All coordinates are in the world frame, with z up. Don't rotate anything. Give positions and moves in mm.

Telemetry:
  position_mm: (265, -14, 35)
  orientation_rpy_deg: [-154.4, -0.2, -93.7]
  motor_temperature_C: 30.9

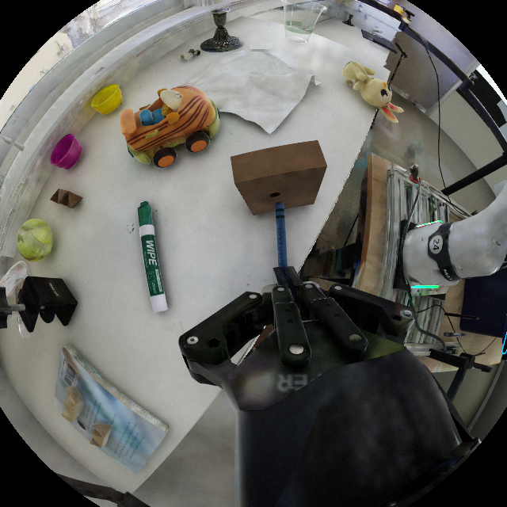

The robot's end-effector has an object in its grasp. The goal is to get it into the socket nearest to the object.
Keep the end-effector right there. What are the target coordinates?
(265, -14, 35)

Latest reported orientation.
[-154.4, -0.2, -93.7]
